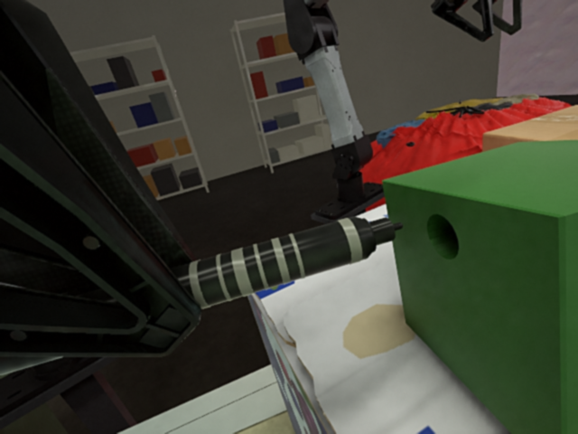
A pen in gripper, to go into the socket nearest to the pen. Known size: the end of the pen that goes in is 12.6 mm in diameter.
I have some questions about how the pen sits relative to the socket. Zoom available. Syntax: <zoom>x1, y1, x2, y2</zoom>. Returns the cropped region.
<zoom>250, 60, 560, 370</zoom>
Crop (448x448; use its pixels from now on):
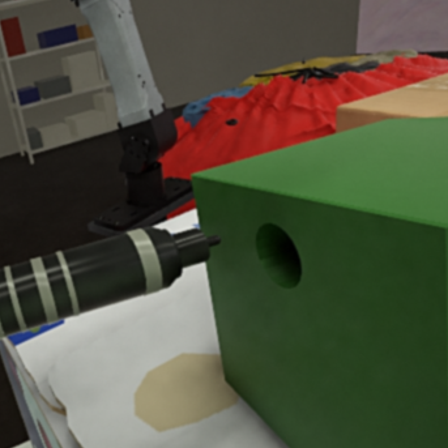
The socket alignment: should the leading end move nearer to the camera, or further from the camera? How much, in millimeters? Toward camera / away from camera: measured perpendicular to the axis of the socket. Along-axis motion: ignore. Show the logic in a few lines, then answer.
Leading end at [220, 238], socket at [277, 255]
Gap along the axis ≈ 9.4 mm
Pushed straight in, it lands at [263, 225]
Its miss has a component of 1.4 px further from the camera
Scale that way ≈ 2.86 px/mm
Offset = 1.4 / 2.86 = 0.5 mm
So: nearer, 0.5 mm
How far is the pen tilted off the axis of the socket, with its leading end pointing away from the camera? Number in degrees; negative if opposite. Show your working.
If it were straight, the pen would be seen about 65° from end-on
It's seen about 65° from end-on
Its tail end leans 65 - 65 = 0°
So: 0
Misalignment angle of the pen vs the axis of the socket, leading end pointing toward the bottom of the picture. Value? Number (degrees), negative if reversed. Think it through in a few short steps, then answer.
Leading end at [220, 238]
30 mm back along its center line: [75, 281]
If it were straight, that would be at [75, 281]
The difference has a component of 0.5 px toward the top of the picture
At about 5.29 px/mm, that's 0.5 / 5.29 = 0.1 mm
Its tail end leans asin(0.1 / 30) = 0° that way
So: 0
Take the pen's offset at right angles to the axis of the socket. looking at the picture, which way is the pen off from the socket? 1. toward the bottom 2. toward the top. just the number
2
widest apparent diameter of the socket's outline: 70 px
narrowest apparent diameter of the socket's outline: 38 px
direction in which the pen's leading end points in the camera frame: [0.96, -0.27, 0.09]
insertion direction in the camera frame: [0.96, -0.27, 0.09]
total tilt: 0°
